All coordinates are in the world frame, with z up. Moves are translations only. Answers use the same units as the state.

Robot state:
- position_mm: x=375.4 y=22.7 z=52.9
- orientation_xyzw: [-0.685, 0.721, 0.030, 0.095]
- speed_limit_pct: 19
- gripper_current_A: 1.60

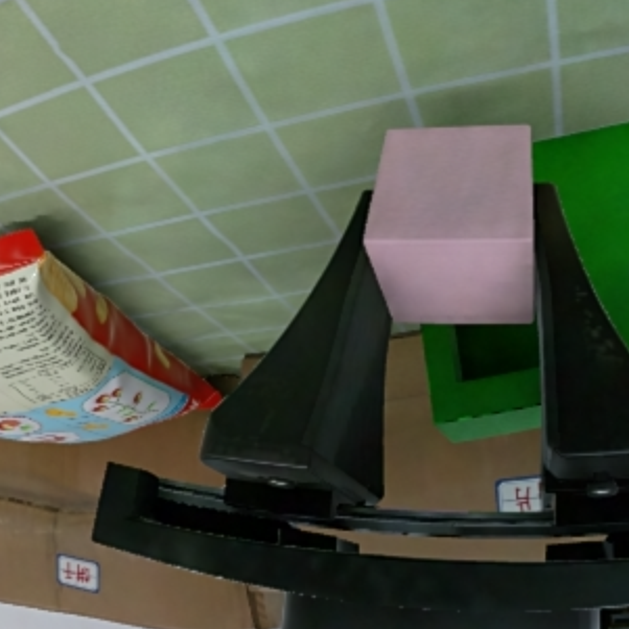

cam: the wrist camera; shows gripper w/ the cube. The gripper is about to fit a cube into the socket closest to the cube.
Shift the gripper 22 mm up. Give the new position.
x=375.4 y=22.7 z=74.9
